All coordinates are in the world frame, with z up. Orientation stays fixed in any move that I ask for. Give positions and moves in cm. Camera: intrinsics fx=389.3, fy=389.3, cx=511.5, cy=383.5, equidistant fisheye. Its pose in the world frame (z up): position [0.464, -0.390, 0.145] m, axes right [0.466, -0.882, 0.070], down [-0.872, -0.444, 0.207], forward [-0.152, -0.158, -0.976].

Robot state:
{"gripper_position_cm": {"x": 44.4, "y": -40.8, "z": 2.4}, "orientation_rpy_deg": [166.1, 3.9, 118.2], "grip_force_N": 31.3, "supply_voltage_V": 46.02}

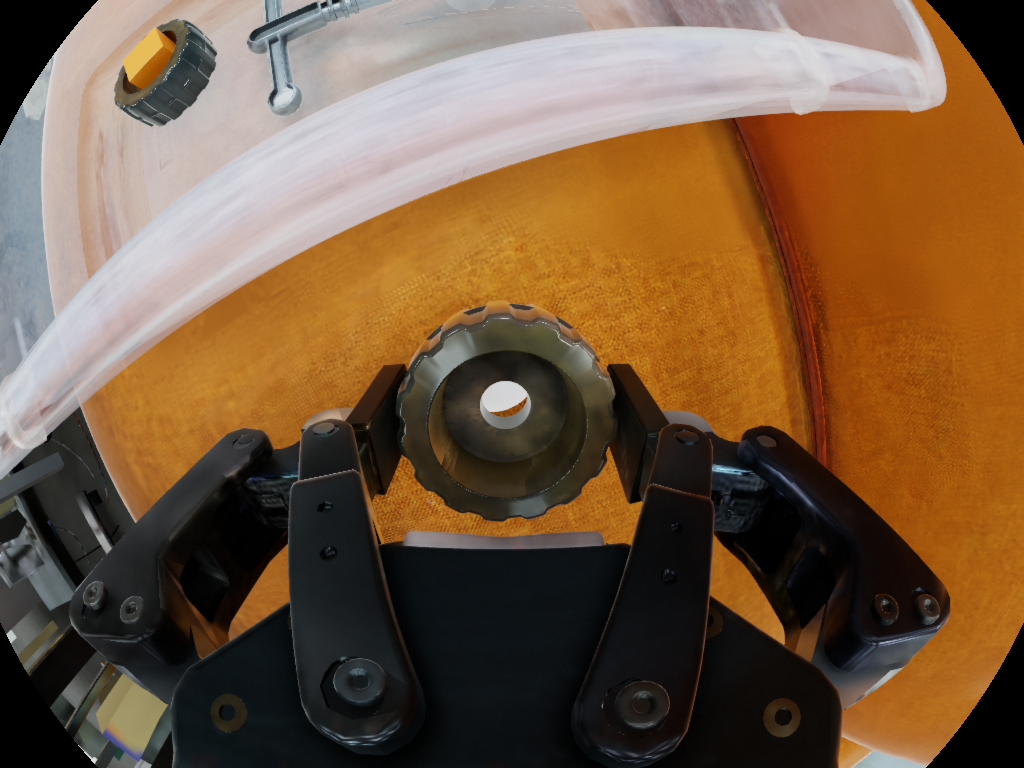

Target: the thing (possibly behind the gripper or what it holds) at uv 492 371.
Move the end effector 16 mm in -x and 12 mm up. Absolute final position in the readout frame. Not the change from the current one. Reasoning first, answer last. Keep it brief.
Now at {"x": 44.4, "y": -40.8, "z": 2.4}
Move by {"x": -1.6, "y": 0.0, "z": 1.2}
x: 44.4 - 1.6 = 42.8
y: -40.8 + 0.0 = -40.8
z: 2.4 + 1.2 = 3.6
Final answer: {"x": 42.8, "y": -40.8, "z": 3.6}
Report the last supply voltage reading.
46.02 V
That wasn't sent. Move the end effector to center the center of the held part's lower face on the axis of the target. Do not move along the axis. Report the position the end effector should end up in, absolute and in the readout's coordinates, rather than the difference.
{"x": 44.8, "y": -40.1, "z": 2.4}
